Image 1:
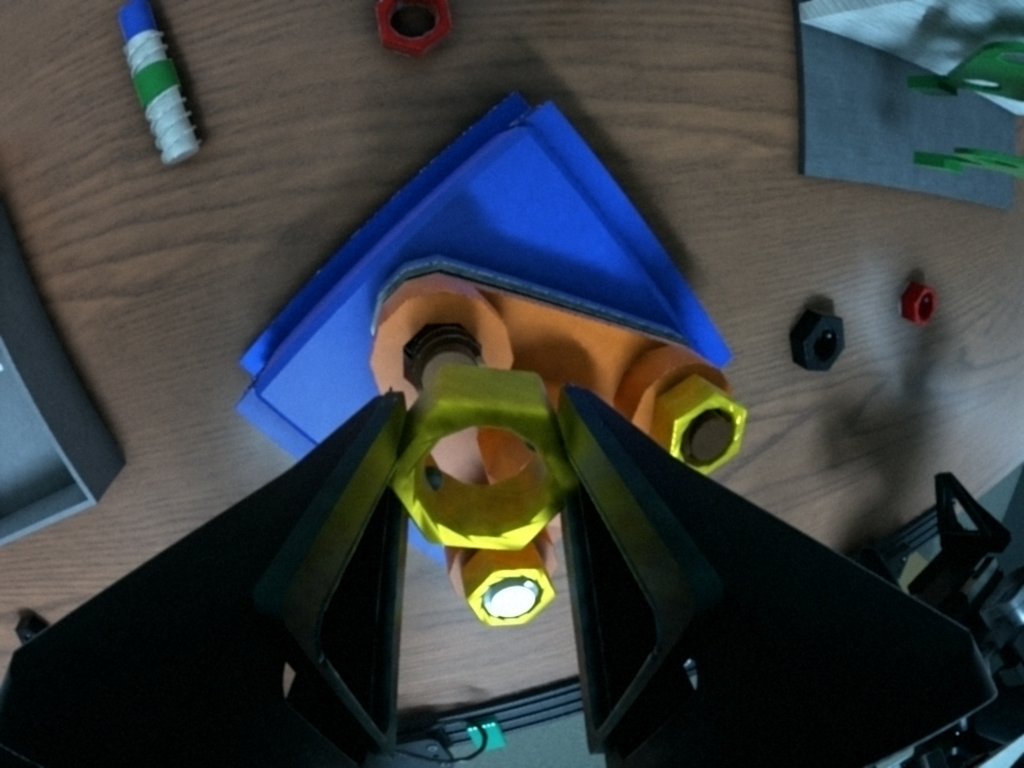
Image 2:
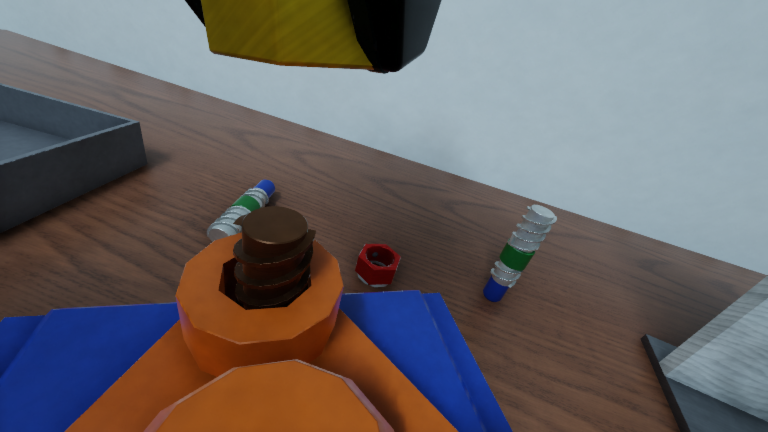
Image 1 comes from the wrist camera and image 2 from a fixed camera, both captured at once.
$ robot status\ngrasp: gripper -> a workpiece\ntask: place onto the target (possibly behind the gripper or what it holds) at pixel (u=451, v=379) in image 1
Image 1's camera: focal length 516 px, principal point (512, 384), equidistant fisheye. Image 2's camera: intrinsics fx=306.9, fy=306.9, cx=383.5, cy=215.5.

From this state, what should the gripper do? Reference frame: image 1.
Swing the workpiece's back end 9 degrees right, pivoting on its leading end. Move the workpiece 3.1 mm left and 3.3 mm away from the camera. Then slide it straight on.
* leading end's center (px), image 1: (482, 437)
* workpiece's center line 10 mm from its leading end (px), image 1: (482, 465)
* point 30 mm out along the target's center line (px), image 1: (465, 433)
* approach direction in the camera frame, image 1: [-0.21, -0.39, 0.90]
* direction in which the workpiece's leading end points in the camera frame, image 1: [-0.06, -0.41, 0.91]
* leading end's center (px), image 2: (307, 59)
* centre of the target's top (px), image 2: (276, 222)
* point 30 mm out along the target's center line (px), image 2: (282, 103)
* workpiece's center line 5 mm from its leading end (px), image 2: (306, 29)
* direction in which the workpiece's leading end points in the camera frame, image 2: [-0.09, 0.86, 0.50]
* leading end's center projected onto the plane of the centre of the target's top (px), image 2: (293, 219)
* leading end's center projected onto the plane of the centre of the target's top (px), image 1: (458, 365)
